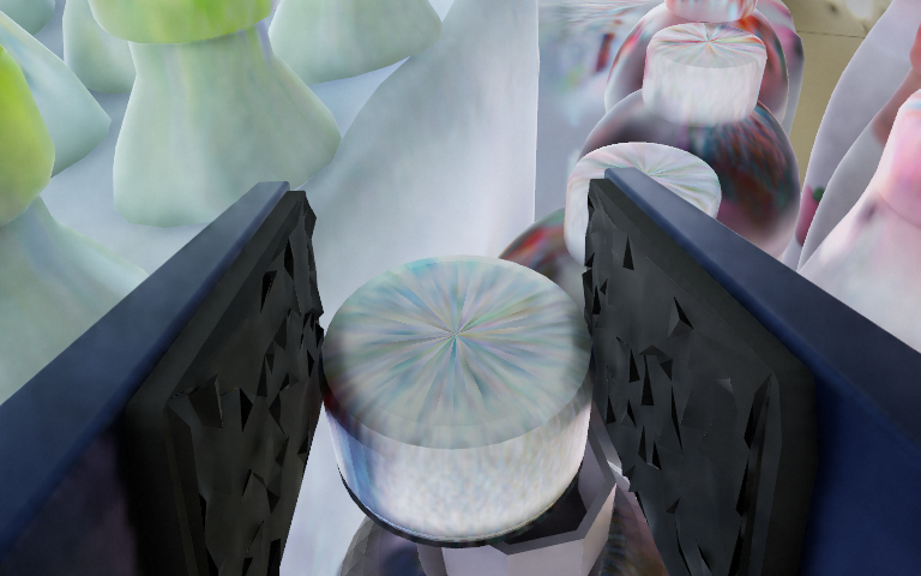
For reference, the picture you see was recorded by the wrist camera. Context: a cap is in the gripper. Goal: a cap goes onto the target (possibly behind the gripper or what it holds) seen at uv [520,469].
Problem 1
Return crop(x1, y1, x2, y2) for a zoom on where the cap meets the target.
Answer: crop(240, 86, 730, 576)
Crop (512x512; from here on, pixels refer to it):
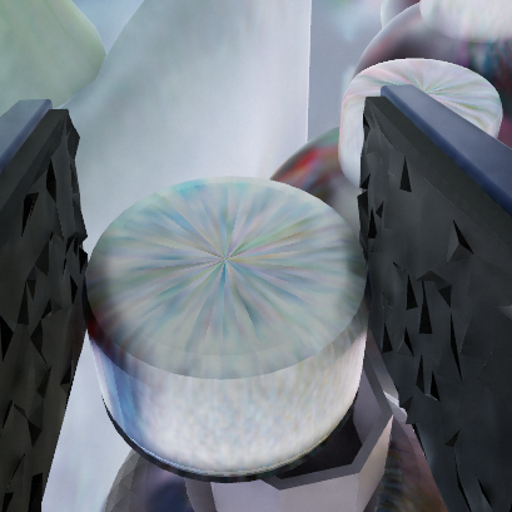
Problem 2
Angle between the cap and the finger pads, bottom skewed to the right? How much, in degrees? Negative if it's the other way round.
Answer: 1
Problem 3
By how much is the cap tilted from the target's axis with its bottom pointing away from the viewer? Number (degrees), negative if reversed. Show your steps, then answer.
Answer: If it were straight, the cap would be seen about 39° from end-on
It's seen about 37° from end-on
Its tail end leans 39 - 37 = 2° toward the viewer, so its bottom points away from the viewer
=> 2
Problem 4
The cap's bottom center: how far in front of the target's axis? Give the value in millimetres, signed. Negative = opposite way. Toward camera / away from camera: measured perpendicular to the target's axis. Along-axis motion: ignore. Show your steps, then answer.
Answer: Bottom at (229, 364), target at (293, 400)
Gap along the axis ≈ 11.6 mm
Pushed straight on, it lands at (233, 419)
Its miss has a component of 18.0 px toward the viewer
Scale that way ≈ 6.26 px/mm
Offset = 18.0 / 6.26 = 2.9 mm
=> 2.9
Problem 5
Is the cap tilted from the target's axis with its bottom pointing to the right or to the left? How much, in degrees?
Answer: 0°
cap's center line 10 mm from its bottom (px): (226, 310)
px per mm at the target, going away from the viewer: 6.1
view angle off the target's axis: 36°
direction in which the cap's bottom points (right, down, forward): [0.03, 0.75, 0.67]
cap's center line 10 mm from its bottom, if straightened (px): (226, 309)
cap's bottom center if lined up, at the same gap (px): (294, 345)
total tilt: 1°
